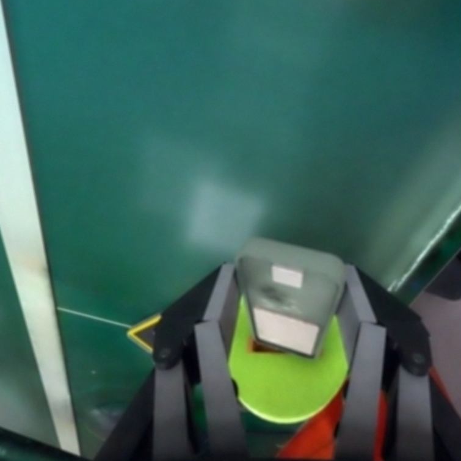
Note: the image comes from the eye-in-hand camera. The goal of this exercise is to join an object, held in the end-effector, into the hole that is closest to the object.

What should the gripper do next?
Twist the object 16° anticlockwise, as seen from its tail end. Move the object 0.1 cm to the left and 0.2 cm away from the viewer. Then push it straight in.

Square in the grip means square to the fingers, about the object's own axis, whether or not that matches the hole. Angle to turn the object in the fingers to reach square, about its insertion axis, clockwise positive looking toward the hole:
-17°

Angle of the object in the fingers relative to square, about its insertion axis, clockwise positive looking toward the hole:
+17°

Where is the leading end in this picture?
(286, 344)

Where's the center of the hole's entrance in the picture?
(284, 344)

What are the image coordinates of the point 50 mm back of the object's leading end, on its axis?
(287, 317)

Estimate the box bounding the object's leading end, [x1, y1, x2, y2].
[258, 330, 314, 360]

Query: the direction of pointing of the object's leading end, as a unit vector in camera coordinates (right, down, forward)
[0.02, 0.60, 0.80]

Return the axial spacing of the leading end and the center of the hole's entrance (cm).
0.5 cm

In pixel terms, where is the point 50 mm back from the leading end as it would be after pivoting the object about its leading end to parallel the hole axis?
(287, 317)

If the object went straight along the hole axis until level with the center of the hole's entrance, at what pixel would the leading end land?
(286, 346)

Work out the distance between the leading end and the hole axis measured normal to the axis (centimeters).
0.2 cm
